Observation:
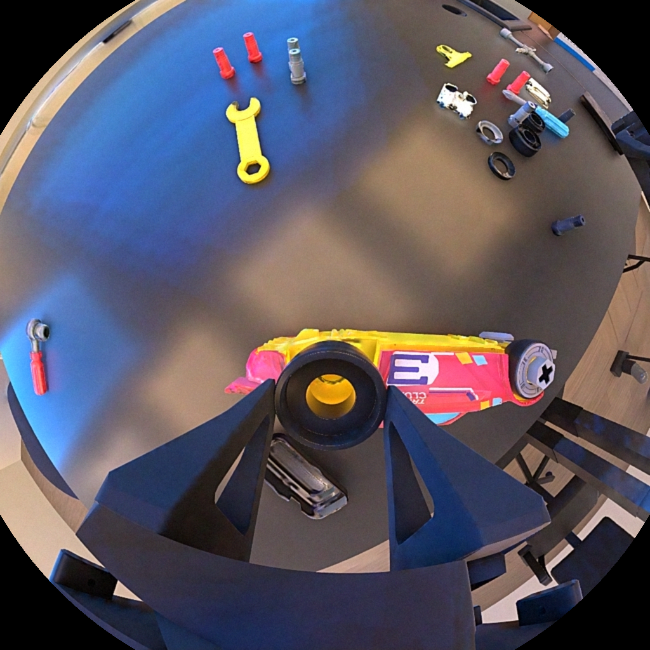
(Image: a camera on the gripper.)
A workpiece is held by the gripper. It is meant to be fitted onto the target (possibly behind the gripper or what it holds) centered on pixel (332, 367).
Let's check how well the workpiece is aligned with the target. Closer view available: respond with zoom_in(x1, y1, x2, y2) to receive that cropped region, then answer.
zoom_in(260, 330, 410, 480)
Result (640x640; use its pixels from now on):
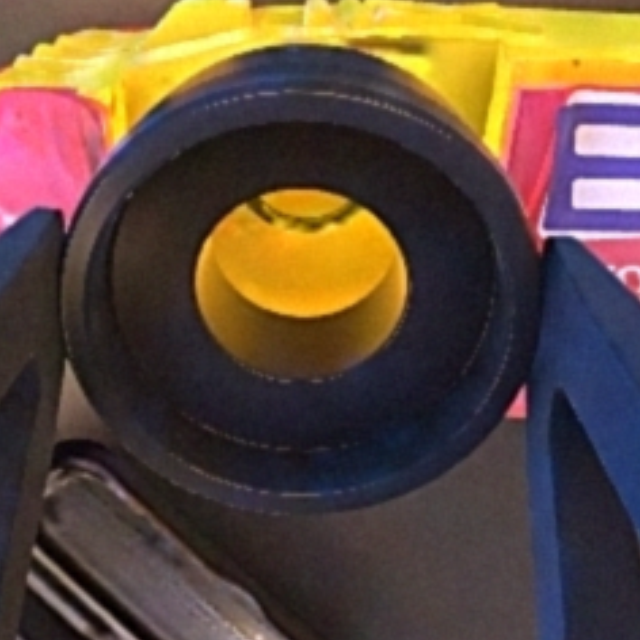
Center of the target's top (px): [306, 159]
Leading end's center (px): [304, 231]
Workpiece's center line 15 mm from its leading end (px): [300, 287]
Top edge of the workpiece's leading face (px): [304, 40]
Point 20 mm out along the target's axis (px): [308, 199]
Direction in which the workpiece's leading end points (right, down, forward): [0.05, -0.16, 0.99]
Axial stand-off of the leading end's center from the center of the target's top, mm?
Unclear when looking along the axis: probably 11 to 26 mm. A look from the side would help.
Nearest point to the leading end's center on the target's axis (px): [308, 191]
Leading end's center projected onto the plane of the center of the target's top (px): [303, 195]
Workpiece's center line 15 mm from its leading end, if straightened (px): [305, 272]
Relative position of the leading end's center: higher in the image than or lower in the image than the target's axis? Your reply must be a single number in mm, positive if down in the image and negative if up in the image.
+4.6
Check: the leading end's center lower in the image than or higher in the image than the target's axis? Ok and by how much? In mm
Lower, 4.6 mm
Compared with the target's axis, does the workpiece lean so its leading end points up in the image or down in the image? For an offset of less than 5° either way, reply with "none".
Up
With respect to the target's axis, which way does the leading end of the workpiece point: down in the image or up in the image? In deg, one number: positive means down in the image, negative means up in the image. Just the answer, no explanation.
-6
